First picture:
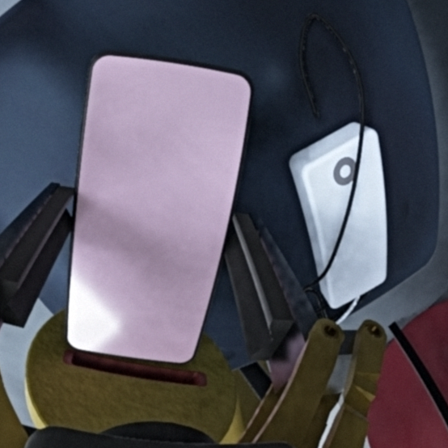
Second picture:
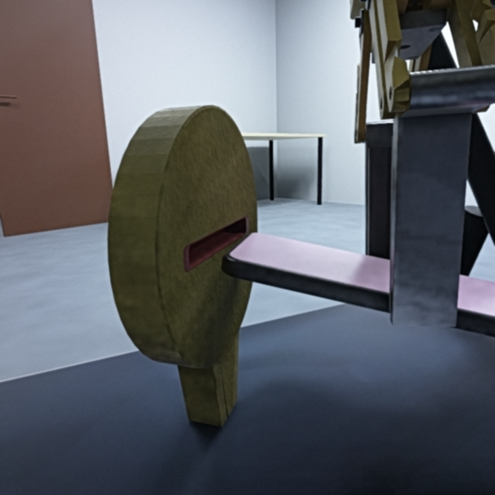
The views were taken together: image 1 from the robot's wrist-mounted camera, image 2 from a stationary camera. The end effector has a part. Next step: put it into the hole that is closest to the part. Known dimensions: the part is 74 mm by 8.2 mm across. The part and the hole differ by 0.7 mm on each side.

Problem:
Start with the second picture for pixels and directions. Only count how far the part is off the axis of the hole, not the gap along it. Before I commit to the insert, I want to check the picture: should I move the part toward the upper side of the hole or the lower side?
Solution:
Move it toward the upper side in the picture.
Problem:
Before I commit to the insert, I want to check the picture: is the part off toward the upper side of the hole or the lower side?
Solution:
It's off toward the lower side in the picture.
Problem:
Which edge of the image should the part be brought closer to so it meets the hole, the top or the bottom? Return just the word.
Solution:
top
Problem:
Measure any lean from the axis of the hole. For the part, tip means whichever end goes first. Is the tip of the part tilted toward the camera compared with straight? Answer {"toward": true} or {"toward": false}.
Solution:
{"toward": true}
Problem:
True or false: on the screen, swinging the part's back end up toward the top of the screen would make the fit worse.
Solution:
False
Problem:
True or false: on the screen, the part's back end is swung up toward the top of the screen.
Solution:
False
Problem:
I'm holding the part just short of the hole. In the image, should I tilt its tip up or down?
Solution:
Down
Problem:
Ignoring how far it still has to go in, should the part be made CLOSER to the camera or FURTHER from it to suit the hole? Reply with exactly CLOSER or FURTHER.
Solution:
CLOSER
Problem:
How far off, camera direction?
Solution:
7.7 mm too far from the camera.
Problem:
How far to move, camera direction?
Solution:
7.7 mm toward the camera.
